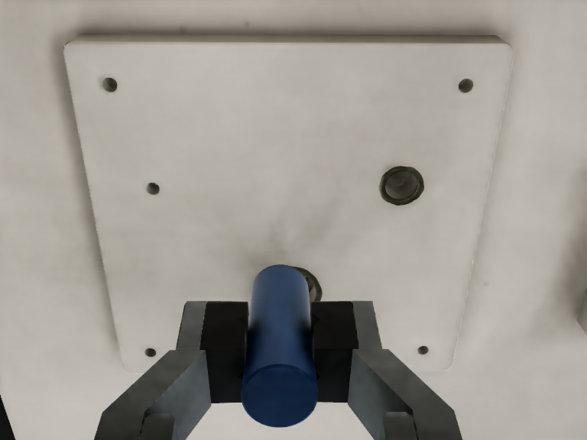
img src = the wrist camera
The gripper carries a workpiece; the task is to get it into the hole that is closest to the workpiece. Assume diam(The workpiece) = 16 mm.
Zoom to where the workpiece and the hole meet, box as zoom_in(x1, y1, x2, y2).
zoom_in(90, 80, 450, 440)
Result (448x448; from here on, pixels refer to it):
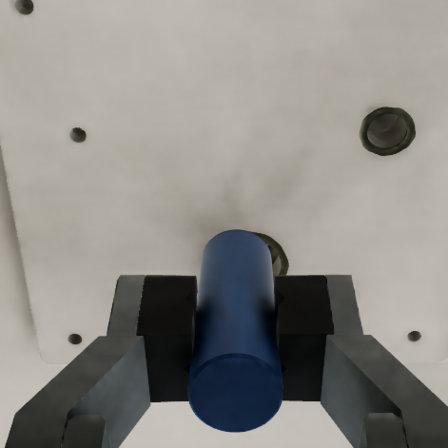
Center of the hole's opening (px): [245, 267]
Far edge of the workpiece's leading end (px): [236, 290]
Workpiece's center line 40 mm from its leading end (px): [236, 363]
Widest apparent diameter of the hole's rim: 71 px
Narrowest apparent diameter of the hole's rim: 57 px
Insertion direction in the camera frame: [-0.02, -0.51, 0.86]
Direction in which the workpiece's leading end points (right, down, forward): [-0.02, -0.35, 0.94]
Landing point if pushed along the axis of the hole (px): [236, 232]
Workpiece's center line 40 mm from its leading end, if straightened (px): [237, 393]
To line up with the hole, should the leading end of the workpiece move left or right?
Right
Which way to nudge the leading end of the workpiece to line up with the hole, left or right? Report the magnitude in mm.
Right, 2.1 mm
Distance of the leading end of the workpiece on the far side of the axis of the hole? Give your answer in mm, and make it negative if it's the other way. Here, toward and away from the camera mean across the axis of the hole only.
-10.5
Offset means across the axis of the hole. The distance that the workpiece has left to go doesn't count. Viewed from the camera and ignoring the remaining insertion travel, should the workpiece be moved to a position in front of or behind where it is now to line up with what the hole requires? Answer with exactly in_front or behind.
behind
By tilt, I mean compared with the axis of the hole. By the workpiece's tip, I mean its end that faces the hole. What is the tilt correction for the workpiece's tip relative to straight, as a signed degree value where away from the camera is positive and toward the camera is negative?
-9.9°
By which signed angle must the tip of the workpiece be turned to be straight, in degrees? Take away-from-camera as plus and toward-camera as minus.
-9.9°
